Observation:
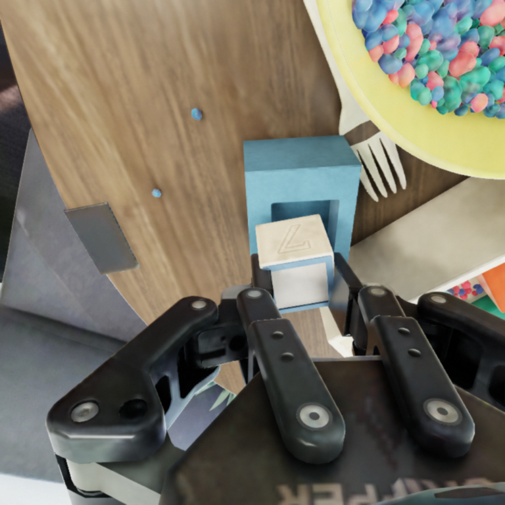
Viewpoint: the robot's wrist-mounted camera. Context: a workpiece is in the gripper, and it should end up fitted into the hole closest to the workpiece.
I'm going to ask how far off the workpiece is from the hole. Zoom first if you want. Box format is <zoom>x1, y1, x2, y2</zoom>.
<zoom>200, 140, 390, 330</zoom>
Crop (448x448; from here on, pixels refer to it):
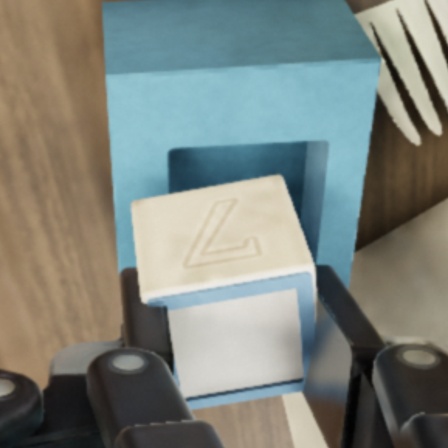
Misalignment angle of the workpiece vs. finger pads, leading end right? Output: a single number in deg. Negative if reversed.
-1
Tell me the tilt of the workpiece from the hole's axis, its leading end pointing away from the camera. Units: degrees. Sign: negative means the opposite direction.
-1
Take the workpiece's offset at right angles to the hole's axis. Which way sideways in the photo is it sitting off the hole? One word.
left
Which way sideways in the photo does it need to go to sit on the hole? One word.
right
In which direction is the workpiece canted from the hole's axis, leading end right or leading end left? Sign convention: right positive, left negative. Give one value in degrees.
-1
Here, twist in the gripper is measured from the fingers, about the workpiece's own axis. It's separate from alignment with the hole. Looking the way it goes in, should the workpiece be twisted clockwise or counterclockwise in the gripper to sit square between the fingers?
It should be twisted clockwise in the gripper.
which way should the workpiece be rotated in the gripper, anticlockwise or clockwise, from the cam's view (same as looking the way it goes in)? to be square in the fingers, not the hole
clockwise
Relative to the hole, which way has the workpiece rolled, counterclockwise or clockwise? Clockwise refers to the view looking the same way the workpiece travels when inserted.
counterclockwise
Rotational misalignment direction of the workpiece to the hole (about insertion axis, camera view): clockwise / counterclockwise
counterclockwise
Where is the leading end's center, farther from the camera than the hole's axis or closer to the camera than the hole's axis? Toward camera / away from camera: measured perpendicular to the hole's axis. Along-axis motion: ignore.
closer
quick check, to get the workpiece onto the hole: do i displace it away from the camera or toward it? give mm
away from the camera, 2.7 mm
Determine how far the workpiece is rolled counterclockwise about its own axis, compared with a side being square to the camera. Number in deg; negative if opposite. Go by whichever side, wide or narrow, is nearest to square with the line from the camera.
-4
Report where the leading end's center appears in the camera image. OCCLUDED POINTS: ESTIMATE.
[214, 245]
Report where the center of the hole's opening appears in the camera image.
[245, 211]
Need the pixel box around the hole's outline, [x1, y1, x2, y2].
[167, 138, 330, 276]
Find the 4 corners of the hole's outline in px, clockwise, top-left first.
[167, 148], [330, 138], [315, 267], [170, 276]
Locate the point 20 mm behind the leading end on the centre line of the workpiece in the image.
[229, 309]
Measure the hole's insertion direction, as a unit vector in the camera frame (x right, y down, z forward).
[-0.04, -0.61, 0.79]
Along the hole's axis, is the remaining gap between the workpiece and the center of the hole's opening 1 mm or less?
no
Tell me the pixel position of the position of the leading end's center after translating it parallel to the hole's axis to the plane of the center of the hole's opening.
[207, 210]
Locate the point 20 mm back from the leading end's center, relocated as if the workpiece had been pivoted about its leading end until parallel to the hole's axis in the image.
[227, 309]
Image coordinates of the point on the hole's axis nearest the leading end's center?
[255, 247]
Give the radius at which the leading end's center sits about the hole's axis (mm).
8.5
